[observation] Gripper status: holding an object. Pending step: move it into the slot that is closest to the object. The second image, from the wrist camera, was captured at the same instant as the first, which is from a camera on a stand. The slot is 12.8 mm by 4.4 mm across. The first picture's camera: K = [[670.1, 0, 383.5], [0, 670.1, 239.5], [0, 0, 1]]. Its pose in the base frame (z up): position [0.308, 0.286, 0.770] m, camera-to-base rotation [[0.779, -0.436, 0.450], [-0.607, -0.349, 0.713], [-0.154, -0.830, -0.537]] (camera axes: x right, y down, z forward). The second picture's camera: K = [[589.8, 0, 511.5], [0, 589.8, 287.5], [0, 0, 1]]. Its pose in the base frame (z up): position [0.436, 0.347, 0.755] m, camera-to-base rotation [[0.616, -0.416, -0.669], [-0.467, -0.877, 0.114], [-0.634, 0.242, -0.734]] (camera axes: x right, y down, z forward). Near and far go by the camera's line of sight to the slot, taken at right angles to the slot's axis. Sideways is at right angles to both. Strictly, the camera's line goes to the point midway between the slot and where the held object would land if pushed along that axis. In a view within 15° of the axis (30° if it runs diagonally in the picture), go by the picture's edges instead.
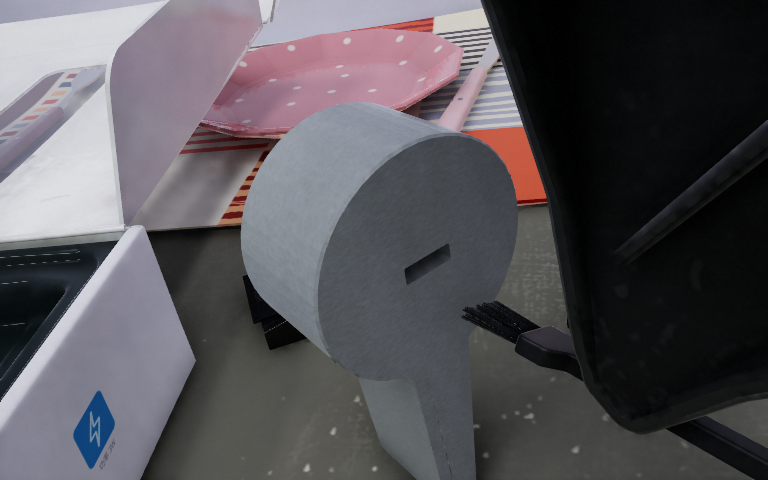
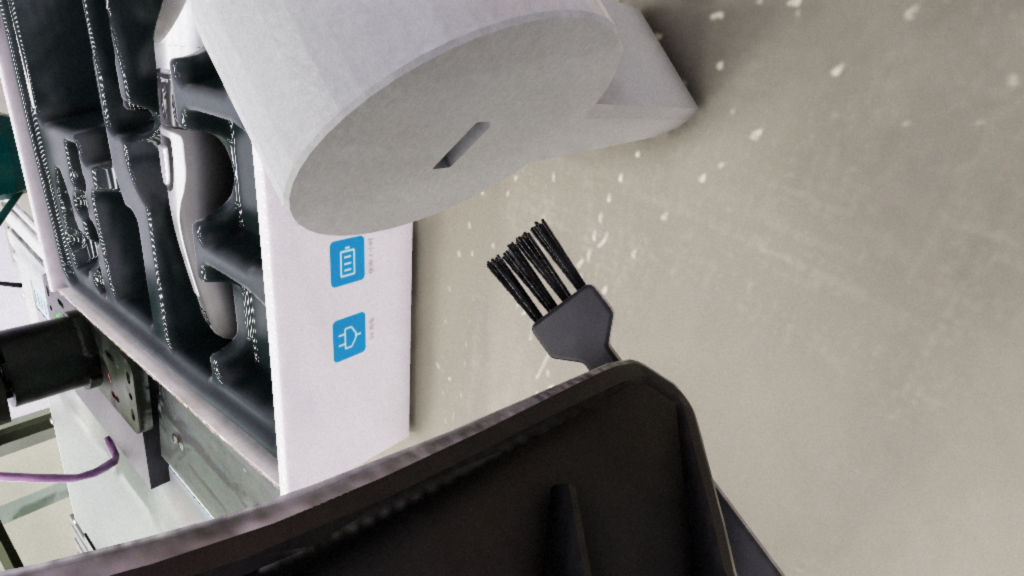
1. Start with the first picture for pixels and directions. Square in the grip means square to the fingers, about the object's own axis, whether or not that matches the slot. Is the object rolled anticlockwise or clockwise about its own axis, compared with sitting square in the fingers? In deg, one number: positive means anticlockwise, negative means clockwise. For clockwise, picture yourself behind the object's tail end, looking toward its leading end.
-25.4

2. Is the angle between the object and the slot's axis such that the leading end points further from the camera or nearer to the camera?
nearer

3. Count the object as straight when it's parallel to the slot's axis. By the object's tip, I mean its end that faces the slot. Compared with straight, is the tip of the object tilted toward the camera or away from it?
The tip is tilted 7.8° toward the camera.

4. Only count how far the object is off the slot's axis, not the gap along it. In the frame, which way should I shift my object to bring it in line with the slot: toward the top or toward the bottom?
top

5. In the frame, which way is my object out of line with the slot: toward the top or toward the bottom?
bottom

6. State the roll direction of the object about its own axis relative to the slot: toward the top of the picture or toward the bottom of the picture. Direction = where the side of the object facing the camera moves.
up

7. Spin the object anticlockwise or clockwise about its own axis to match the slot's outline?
anticlockwise
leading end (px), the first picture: (477, 307)
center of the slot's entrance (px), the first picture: (428, 263)
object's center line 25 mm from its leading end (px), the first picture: (588, 368)
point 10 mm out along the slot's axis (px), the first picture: (459, 282)
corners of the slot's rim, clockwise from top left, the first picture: (403, 269), (448, 242), (451, 258), (406, 285)
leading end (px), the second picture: (512, 239)
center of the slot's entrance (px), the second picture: (462, 146)
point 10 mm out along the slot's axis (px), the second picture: (491, 200)
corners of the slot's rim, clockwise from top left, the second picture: (476, 122), (495, 121), (450, 167), (431, 169)
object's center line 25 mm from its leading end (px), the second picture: (607, 367)
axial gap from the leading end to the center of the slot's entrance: 16.6 mm
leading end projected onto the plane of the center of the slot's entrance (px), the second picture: (465, 151)
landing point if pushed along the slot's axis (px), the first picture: (423, 275)
